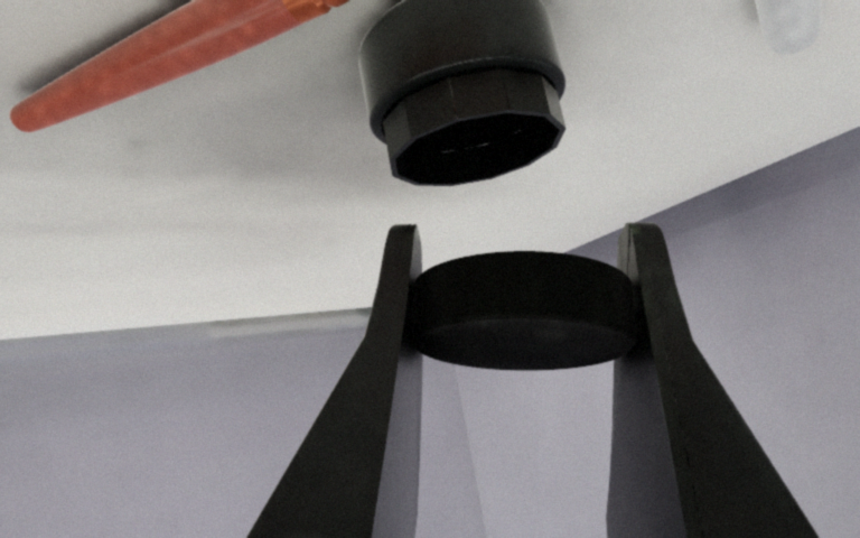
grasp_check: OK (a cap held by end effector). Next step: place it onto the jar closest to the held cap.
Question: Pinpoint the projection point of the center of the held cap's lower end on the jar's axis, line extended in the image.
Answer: (506, 293)
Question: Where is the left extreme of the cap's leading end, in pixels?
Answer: (415, 292)
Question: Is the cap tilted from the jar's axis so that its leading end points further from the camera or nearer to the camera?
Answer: Further
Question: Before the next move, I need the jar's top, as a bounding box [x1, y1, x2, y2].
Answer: [389, 109, 563, 186]
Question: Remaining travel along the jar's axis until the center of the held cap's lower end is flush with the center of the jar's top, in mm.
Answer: 34 mm
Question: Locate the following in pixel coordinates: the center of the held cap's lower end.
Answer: (519, 290)
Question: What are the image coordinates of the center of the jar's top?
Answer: (476, 153)
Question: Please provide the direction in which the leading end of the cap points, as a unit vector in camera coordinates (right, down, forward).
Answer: [0.04, -0.93, 0.35]
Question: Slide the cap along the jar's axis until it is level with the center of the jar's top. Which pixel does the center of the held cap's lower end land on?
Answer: (489, 150)
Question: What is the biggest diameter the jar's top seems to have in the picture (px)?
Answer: 178 px
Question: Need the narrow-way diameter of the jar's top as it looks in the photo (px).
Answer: 65 px
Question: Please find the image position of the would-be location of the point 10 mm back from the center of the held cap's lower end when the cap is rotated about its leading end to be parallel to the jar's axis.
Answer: (529, 335)
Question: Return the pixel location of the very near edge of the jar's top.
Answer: (467, 116)
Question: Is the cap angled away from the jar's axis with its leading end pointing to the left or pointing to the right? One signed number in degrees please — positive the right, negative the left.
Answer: 11
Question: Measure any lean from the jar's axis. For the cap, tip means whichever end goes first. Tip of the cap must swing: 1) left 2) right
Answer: 1
